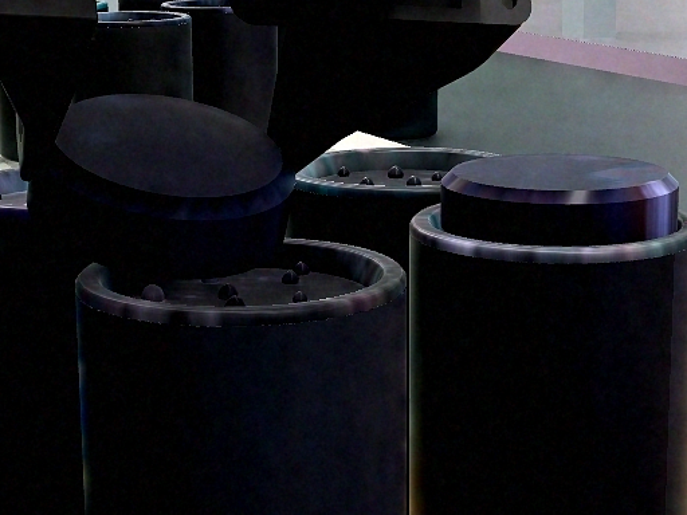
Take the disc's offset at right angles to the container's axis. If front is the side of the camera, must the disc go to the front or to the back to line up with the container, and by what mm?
To the front, 16.1 mm.

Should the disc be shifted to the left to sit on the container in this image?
No

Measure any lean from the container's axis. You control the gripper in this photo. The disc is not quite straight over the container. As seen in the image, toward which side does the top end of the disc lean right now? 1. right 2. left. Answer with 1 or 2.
1

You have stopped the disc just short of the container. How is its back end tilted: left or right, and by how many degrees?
Right, 10°

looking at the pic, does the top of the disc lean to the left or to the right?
right

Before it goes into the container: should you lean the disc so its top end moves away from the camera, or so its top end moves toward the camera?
away
